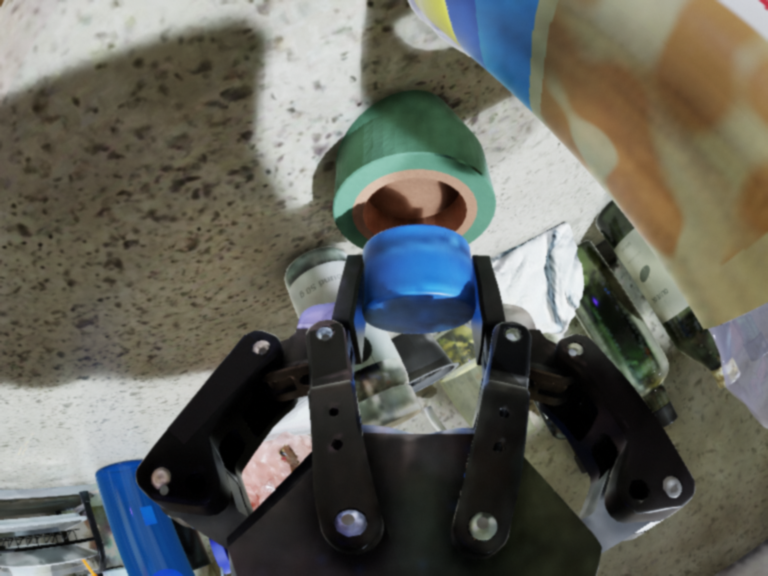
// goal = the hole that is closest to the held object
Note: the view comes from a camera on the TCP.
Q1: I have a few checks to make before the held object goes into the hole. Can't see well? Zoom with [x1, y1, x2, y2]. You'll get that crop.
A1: [340, 150, 540, 350]
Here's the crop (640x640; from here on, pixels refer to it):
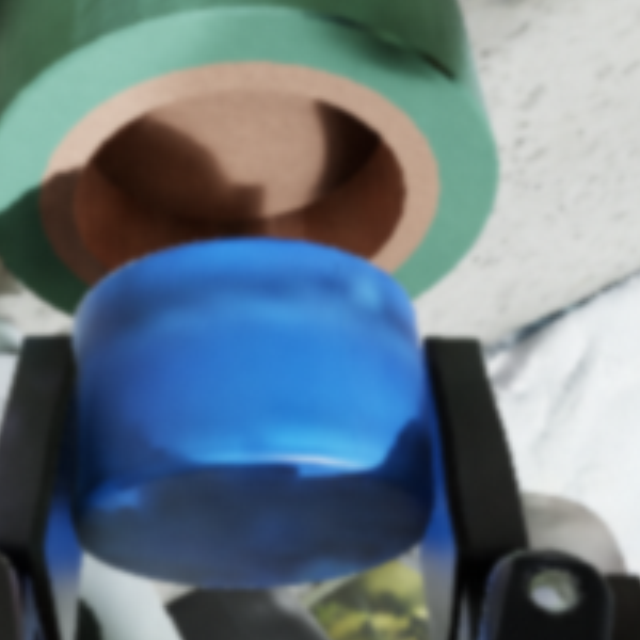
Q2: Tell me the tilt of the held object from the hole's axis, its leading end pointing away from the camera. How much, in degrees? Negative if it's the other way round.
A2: -6
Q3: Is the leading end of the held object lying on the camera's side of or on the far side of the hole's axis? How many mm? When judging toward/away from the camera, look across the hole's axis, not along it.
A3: Far side, 0.3 mm
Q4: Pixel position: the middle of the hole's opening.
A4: (240, 208)
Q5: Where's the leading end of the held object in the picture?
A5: (243, 327)
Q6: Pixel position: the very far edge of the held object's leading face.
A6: (249, 402)
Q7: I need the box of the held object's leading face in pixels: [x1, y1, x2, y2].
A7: [72, 231, 414, 401]
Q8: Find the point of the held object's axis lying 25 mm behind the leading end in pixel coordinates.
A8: (252, 522)
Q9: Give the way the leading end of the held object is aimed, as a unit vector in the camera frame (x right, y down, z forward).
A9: [0.00, -0.91, 0.41]
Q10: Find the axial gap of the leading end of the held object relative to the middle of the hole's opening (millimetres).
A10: 18.3 mm
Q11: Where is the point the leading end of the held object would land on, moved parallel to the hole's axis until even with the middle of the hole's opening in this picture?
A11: (235, 210)
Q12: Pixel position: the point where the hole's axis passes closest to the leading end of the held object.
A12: (248, 325)
